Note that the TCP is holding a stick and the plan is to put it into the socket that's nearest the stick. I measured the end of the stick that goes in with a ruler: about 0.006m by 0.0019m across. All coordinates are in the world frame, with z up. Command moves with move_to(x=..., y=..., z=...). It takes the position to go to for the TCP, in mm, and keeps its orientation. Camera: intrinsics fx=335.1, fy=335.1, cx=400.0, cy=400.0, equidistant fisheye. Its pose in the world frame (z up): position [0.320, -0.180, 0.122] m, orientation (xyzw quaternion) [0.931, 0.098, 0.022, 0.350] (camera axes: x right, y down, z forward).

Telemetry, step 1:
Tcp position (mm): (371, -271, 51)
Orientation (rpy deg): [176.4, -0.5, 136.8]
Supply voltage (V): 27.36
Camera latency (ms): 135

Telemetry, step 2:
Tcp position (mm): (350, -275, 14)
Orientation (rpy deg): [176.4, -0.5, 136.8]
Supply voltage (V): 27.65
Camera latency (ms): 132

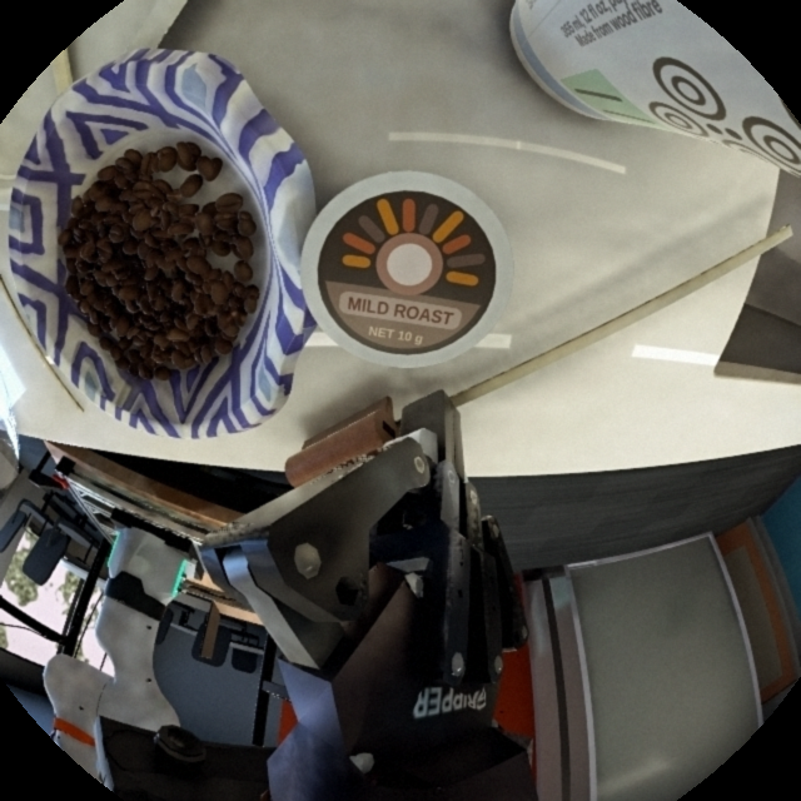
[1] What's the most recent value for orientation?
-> [176.4, -0.5, 136.8]

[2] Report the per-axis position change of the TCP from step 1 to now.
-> (-21, -4, -37)

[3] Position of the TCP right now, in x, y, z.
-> (350, -275, 14)
